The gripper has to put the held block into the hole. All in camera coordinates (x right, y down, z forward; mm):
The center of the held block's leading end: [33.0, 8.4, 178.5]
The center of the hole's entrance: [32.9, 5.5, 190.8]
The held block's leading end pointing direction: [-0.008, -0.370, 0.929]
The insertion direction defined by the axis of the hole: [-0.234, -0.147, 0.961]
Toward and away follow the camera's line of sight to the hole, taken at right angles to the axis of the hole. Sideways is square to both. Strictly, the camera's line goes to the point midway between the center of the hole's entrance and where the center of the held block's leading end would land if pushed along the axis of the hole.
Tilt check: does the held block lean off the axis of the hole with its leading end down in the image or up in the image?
up
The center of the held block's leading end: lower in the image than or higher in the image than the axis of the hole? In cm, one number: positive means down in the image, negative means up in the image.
+0.2
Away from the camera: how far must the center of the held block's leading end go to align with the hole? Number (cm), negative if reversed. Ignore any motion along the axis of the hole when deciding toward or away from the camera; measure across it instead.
+0.2
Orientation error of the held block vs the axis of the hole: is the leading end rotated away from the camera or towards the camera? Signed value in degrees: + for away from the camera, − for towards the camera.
+6
